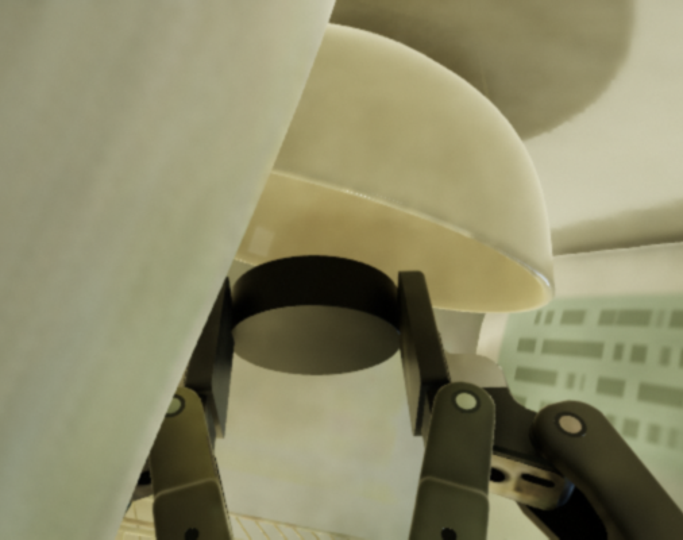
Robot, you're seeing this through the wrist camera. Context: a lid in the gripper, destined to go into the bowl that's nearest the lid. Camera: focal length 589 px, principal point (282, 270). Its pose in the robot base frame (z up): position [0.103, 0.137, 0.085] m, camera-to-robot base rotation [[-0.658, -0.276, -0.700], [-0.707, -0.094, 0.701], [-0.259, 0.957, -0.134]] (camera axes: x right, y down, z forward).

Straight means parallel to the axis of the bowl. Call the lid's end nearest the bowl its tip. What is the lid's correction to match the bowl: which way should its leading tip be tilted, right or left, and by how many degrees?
Right, 12.3 degrees
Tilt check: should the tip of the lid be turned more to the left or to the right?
right
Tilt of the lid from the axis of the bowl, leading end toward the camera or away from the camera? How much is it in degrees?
23.2° away
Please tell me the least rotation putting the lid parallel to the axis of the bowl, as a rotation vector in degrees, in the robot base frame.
[-25, -8, 0]
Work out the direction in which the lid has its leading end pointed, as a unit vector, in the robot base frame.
[-0.14, 0.42, -0.90]
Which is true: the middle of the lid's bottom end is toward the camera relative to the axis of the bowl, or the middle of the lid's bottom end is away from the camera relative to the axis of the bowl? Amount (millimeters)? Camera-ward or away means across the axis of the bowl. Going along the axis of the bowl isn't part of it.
Hard to tell from this view: probably between 7 mm toward and 3 mm away. I'd look again from closer, or from another side.
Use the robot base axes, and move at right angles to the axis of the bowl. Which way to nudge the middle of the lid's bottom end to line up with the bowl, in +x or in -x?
+x
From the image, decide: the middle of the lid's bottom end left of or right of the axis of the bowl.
right
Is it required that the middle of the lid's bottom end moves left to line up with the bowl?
yes
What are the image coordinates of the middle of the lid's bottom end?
(314, 298)
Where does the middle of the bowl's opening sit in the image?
(302, 247)
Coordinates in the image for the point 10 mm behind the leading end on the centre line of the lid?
(314, 329)
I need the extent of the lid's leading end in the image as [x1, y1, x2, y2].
[231, 254, 398, 333]
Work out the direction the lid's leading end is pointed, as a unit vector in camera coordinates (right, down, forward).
[0.03, -0.86, 0.51]
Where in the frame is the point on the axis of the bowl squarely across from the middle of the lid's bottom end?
(290, 292)
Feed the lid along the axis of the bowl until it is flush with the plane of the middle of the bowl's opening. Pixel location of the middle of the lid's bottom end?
(325, 253)
